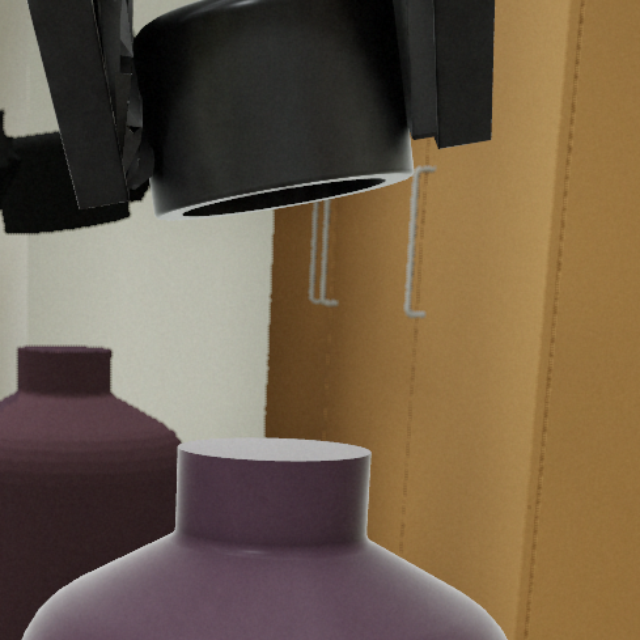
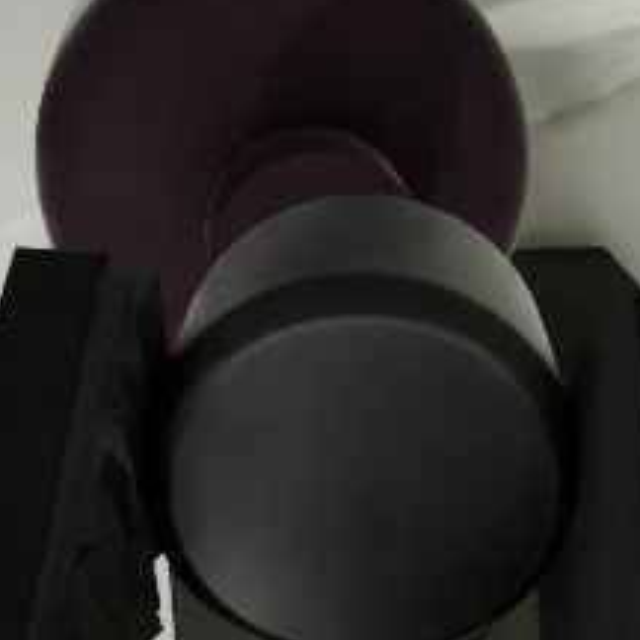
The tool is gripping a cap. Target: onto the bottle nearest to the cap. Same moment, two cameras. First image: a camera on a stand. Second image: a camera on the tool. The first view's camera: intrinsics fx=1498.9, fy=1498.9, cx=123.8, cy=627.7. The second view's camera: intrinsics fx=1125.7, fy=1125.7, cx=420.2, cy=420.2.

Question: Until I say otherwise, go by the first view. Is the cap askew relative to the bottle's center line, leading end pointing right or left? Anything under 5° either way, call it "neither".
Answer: right

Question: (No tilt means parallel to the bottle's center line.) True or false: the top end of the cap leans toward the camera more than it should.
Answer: False

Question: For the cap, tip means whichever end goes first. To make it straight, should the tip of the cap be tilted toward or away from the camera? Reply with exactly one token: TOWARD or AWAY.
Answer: AWAY

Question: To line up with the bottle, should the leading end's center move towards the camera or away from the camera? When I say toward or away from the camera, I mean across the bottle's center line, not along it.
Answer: towards

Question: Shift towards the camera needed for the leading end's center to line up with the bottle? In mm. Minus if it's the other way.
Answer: 1.6

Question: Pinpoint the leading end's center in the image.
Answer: (283, 198)

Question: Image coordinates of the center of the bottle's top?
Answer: (273, 448)

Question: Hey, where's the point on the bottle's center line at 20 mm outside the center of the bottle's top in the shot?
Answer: (280, 297)

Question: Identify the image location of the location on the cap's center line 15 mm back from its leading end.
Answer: (267, 79)

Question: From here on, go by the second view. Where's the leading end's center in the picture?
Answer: (365, 371)

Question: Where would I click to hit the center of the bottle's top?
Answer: (320, 260)

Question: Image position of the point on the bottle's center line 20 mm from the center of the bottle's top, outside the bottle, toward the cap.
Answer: (345, 330)

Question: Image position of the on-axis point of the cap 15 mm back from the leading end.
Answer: (363, 446)

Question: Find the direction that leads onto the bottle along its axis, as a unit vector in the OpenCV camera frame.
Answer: [-0.20, -0.49, 0.85]

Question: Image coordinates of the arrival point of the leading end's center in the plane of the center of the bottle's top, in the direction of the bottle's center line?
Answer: (320, 247)

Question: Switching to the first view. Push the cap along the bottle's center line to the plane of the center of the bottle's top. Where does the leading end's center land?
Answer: (272, 447)
